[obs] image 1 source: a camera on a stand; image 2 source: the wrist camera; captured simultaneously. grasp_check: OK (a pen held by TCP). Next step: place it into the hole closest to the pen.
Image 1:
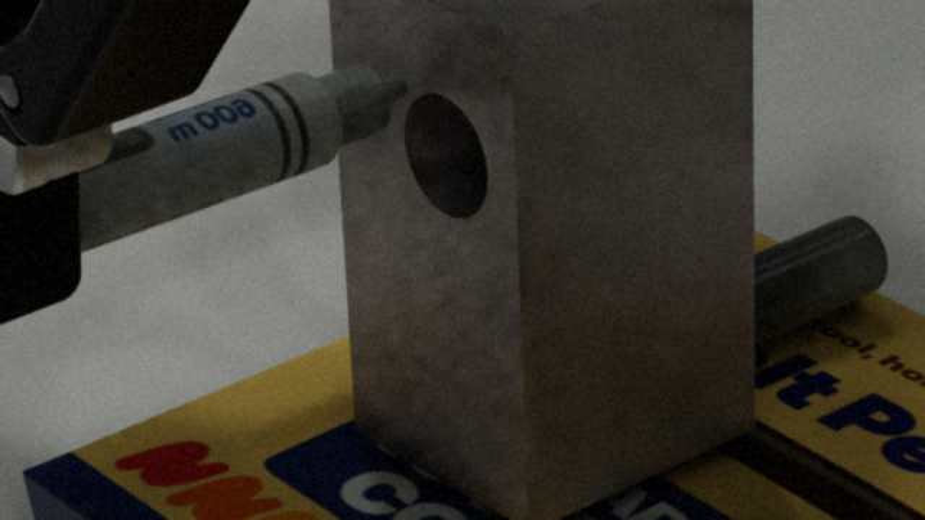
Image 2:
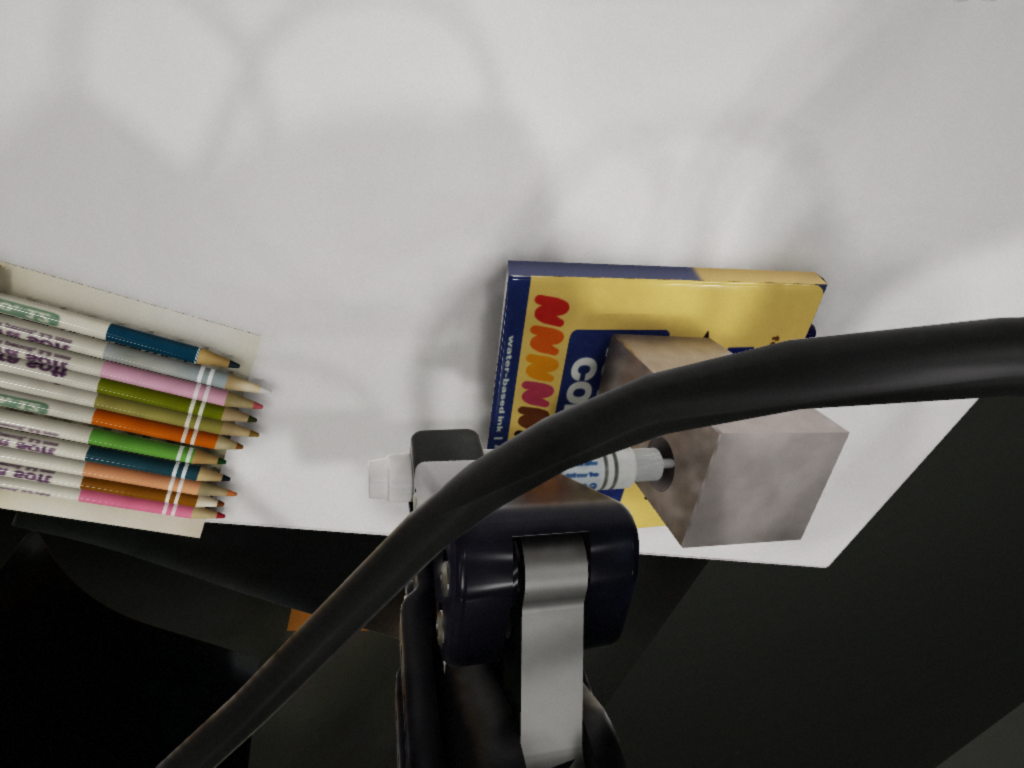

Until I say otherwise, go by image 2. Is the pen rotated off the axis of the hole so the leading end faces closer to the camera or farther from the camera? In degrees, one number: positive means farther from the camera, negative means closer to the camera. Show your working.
If it were straight, the pen would be seen about 58° from end-on
It's seen about 58° from end-on
Its tail end leans 58 - 58 = 0°
So: 0

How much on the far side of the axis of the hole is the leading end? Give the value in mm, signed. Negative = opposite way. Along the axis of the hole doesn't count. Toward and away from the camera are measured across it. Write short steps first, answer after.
Image 2: leading end at (674, 463), hole at (659, 463)
Image 1: leading end at (405, 86), hole at (445, 156)
Let g be the gap along the axis, d the offset away from image 2's camera, and s the offset downward in image 2
s ≈ -0.2 mm
In image 2 it looks -5.3 mm out along the axis: 0.86 g + 0.51 d = -5.3
In image 1 it looks -13.0 mm across the axis (down is positive): 1.0 d - 0.09 s = -13.0
Solving: g = 1.6 mm, d = -13.0 mm
So: -13.0

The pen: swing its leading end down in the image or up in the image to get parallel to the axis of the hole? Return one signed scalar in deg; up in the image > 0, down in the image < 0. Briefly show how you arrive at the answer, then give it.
Leading end at (674, 463)
50 mm back along its center line: (544, 470)
If it were straight, that would be at (543, 466)
The difference has a component of 4.0 px down in the image
At about 2.99 px/mm, that's 4.0 / 2.99 = 1.3 mm
Its tail end leans asin(1.3 / 50) = 1° that way, so its leading end points up in the image
So: -1

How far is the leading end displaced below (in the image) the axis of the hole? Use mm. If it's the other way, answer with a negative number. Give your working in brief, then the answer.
Leading end at (674, 463), hole at (659, 463)
Gap along the axis ≈ 1.6 mm
Pushed straight in, it lands at (678, 462)
Its miss has a component of 0.6 px up in the image
Scale that way ≈ 2.7 px/mm
Offset = 0.6 / 2.7 = 0.2 mm
So: -0.2
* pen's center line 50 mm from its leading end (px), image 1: (157, 171)
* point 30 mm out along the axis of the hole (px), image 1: (299, 211)
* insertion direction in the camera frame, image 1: [0.77, -0.31, 0.56]
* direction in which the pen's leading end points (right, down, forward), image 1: [0.76, -0.29, 0.58]
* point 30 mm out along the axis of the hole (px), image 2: (587, 465)
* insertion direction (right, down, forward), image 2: [0.96, 0.02, 0.27]
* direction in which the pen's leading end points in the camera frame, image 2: [0.96, -0.01, 0.28]
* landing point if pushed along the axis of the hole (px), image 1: (412, 83)
